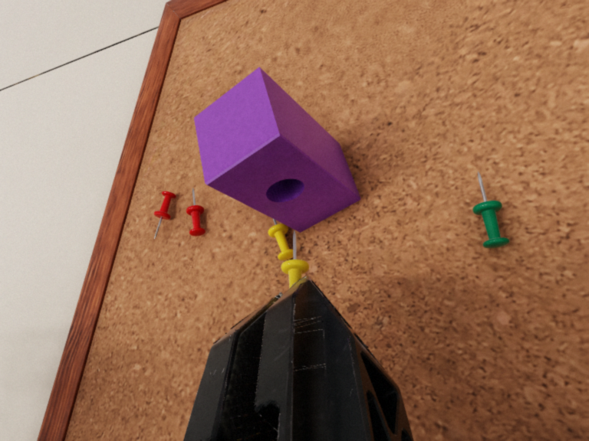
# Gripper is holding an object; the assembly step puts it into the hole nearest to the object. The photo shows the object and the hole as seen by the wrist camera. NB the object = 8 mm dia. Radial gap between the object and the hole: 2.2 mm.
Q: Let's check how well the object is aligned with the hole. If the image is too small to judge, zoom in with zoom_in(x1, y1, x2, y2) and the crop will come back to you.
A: zoom_in(180, 130, 360, 310)
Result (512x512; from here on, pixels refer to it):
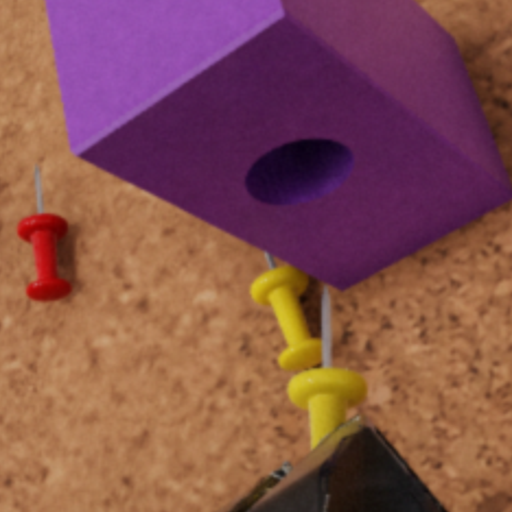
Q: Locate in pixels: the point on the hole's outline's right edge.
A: [354, 157]
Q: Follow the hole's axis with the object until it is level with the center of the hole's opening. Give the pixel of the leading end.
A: [294, 175]
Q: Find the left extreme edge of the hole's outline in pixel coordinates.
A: [245, 188]
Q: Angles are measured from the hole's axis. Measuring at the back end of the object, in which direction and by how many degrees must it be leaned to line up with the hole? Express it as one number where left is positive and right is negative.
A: -13°
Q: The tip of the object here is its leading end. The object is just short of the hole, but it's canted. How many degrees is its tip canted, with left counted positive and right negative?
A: -13°
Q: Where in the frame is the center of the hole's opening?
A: [300, 173]
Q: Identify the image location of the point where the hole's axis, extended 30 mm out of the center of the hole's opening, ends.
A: [369, 418]
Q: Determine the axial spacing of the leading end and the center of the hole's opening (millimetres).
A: 14.2
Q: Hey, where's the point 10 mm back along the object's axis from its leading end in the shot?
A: [327, 371]
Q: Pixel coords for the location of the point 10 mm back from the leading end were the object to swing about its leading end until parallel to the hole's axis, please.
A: [349, 368]
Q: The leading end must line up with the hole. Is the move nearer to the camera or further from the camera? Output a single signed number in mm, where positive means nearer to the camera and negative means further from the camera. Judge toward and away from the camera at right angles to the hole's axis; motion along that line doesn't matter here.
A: 0.1
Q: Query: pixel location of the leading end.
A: [325, 284]
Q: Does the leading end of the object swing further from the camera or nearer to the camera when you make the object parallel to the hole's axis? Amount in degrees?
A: 2° nearer
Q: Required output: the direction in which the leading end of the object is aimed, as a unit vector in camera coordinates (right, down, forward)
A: [-0.02, -0.86, 0.51]
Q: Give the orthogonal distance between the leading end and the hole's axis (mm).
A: 0.6
